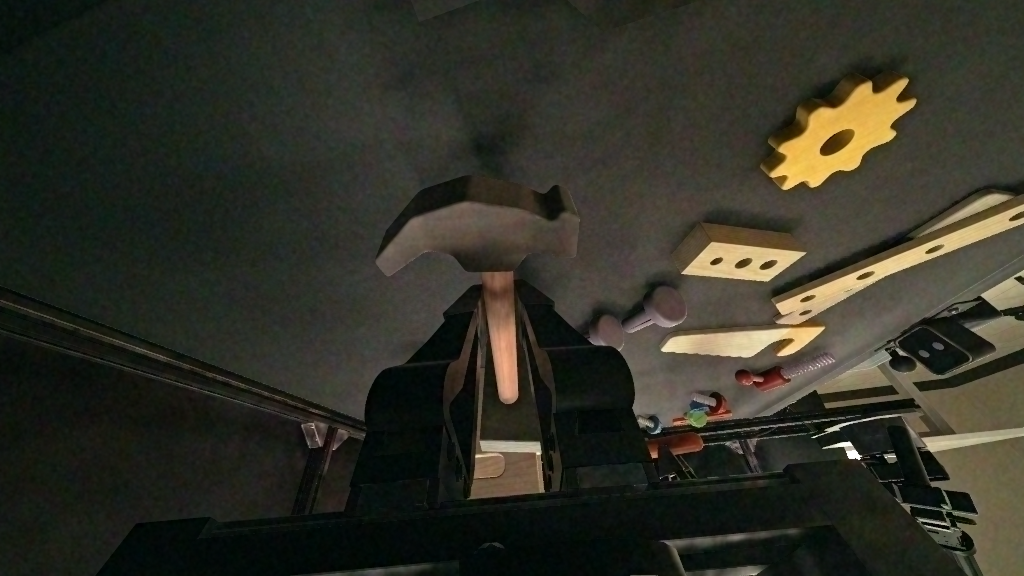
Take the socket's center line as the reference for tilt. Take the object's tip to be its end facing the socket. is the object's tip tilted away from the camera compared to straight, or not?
no
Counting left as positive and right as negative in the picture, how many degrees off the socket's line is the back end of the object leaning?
4°
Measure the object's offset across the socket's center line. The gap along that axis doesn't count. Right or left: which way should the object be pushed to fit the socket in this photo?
It should be pushed to the left.
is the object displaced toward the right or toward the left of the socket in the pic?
toward the right
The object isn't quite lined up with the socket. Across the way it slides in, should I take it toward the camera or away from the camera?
away
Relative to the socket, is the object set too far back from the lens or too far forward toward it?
Too far forward toward the lens, 9 mm.
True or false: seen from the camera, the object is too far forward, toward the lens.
True
